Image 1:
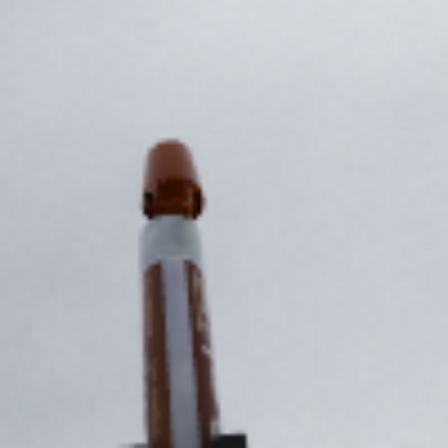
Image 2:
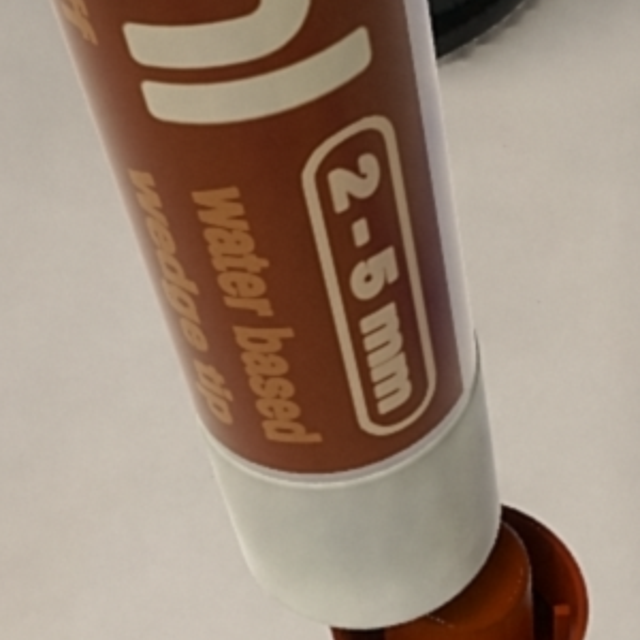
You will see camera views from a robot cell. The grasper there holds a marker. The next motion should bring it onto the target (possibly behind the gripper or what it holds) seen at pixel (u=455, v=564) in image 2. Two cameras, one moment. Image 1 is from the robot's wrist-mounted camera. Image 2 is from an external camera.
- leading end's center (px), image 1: [170, 238]
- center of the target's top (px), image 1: [174, 214]
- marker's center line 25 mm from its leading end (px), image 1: [174, 303]
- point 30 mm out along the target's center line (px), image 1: [180, 285]
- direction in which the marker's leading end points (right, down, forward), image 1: [-0.08, -0.66, 0.74]
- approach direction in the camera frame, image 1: [-0.09, -0.61, 0.79]
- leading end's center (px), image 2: [369, 518]
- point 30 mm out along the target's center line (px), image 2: [441, 270]
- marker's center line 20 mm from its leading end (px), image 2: [322, 327]
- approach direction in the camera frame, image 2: [0.12, 0.54, 0.83]
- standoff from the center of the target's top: 3.3 mm
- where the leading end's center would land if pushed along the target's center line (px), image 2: [372, 545]
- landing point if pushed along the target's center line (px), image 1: [169, 230]
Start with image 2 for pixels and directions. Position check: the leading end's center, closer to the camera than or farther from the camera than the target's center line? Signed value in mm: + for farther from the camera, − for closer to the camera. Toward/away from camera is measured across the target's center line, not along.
2.1
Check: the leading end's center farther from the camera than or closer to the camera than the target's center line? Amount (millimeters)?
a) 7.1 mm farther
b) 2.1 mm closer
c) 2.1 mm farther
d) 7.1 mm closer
c
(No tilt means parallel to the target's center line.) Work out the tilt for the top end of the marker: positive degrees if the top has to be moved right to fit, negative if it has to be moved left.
+4°
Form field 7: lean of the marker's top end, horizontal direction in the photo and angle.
Left, 4°
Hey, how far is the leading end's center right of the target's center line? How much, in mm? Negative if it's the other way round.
-5.5
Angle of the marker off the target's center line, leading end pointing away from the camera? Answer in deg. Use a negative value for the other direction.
-1
